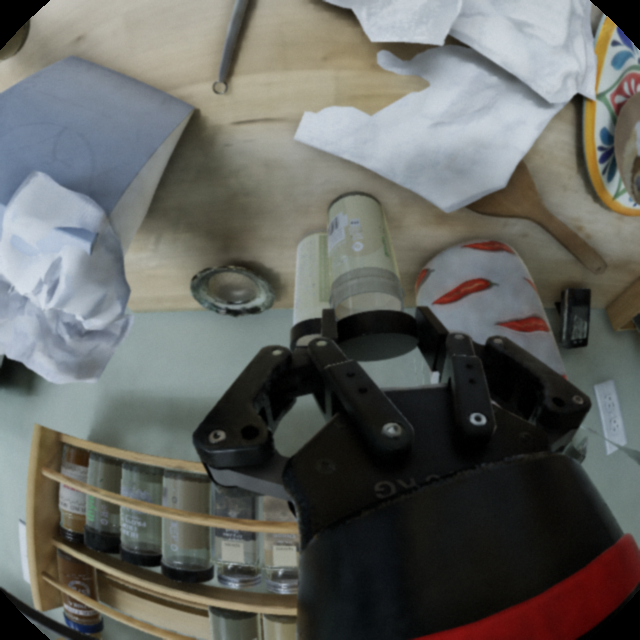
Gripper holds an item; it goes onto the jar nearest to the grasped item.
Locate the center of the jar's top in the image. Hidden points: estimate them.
(368, 311)
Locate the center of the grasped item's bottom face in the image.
(373, 329)
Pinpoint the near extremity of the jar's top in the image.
(365, 290)
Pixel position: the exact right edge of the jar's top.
(405, 307)
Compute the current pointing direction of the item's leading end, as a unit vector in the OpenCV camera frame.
[-0.03, -0.91, 0.42]
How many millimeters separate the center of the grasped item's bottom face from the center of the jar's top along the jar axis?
14.7 mm
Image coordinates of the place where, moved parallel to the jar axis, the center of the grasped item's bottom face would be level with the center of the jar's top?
(371, 308)
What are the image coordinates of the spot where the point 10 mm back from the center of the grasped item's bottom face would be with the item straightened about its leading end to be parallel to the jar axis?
(375, 344)
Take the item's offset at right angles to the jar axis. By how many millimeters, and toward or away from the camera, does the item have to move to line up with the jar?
4.0 mm away from the camera.
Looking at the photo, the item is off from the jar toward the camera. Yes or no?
Yes
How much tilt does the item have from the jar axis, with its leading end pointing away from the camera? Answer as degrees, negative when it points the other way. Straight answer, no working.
-5
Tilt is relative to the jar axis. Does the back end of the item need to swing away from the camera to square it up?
No
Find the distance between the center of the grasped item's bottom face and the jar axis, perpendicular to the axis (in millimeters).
4.5
